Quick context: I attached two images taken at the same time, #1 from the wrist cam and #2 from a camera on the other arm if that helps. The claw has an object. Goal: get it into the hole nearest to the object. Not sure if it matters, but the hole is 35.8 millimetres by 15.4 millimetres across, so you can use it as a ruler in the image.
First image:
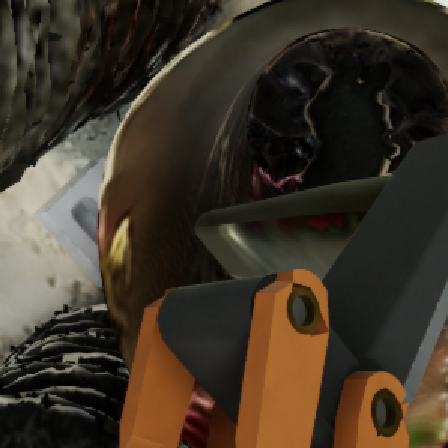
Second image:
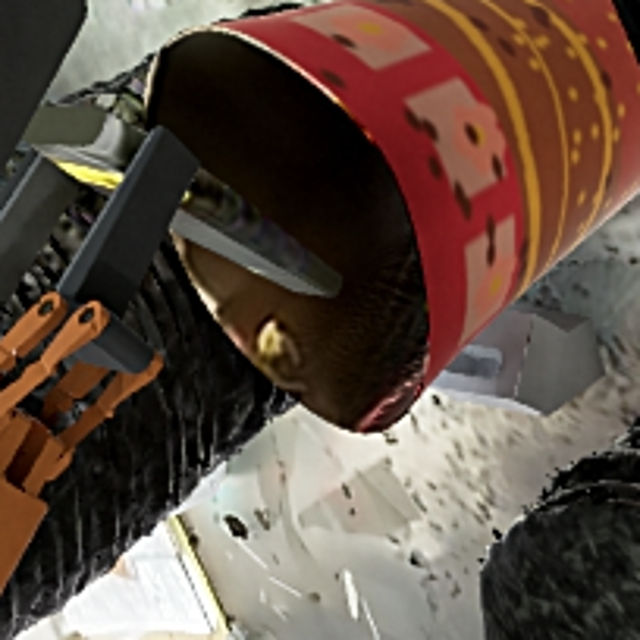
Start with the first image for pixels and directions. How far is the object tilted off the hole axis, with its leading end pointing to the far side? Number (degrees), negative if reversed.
-5
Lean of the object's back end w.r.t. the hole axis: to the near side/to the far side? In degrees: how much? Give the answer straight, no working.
far side, 5°
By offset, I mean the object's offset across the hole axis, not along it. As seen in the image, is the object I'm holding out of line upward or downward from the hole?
downward
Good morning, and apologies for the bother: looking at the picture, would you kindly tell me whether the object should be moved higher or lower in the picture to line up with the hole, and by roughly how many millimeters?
Higher, by 10.8 mm
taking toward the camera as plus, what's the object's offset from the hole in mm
-6.5 mm
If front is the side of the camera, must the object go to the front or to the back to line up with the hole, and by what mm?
To the front, 6.5 mm.
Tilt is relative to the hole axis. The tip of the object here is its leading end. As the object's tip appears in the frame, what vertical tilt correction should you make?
Tip tilted down
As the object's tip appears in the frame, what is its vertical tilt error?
Tip tilted up
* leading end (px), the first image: (221, 244)
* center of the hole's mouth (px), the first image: (99, 226)
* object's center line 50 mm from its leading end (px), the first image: (306, 248)
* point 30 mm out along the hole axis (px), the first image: (116, 224)
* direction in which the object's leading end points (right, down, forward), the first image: [-0.49, 0.17, 0.85]
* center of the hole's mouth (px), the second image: (470, 360)
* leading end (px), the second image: (315, 282)
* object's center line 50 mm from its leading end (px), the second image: (243, 237)
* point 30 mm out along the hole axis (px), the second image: (436, 343)
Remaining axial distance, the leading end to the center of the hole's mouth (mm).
Can't tell exactly from this far: probably 105 to 145 mm. A closer look would help.
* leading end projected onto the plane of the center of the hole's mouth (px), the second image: (489, 367)
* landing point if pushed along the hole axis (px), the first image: (111, 246)
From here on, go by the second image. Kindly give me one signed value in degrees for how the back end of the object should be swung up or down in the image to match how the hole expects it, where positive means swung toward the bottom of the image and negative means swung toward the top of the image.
+4°
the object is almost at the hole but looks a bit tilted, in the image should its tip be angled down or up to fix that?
its tip should be angled up.
